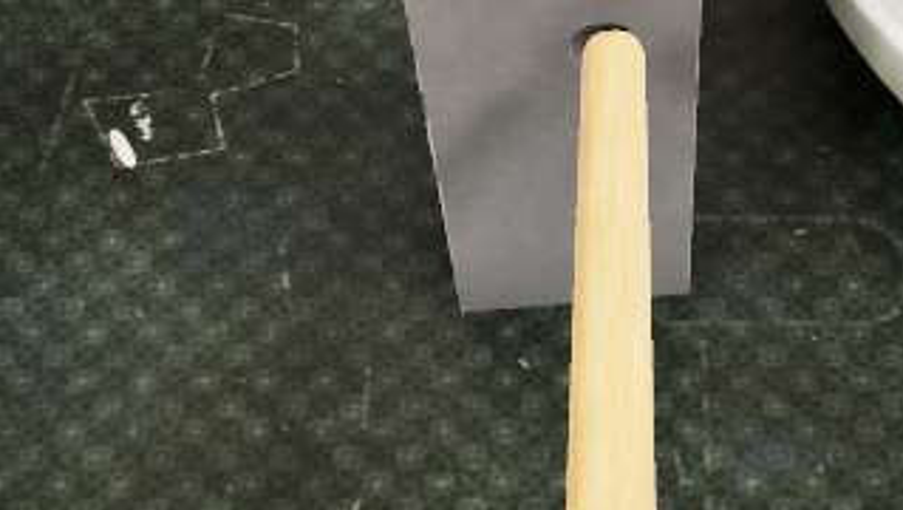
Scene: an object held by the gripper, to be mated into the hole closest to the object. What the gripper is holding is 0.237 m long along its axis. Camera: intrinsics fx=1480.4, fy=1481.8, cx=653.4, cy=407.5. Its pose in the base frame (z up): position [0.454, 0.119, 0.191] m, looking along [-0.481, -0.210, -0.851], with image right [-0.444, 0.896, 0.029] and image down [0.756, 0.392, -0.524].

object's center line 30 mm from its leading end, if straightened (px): [649, 336]

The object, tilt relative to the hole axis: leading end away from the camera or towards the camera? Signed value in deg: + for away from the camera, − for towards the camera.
+8.5

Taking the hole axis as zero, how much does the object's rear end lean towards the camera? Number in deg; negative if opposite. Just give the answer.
+8.5

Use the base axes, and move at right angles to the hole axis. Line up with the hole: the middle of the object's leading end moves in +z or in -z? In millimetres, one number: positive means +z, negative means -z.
-4

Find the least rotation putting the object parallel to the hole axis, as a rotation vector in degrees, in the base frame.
[-4, 7, 5]

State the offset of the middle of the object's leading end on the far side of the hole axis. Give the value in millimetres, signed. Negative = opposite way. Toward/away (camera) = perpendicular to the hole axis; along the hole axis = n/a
-4

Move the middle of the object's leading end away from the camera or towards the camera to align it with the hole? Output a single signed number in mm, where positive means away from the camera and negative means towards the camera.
+4

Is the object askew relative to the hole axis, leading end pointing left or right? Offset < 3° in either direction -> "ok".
right

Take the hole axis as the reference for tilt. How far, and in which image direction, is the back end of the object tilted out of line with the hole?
4.7° to the left
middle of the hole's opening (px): [603, 49]
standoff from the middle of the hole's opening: 5 mm
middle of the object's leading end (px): [613, 50]

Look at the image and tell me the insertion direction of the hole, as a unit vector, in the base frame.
[-0.84, -0.54, 0.00]
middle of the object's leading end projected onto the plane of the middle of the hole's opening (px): [609, 12]
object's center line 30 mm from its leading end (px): [612, 301]
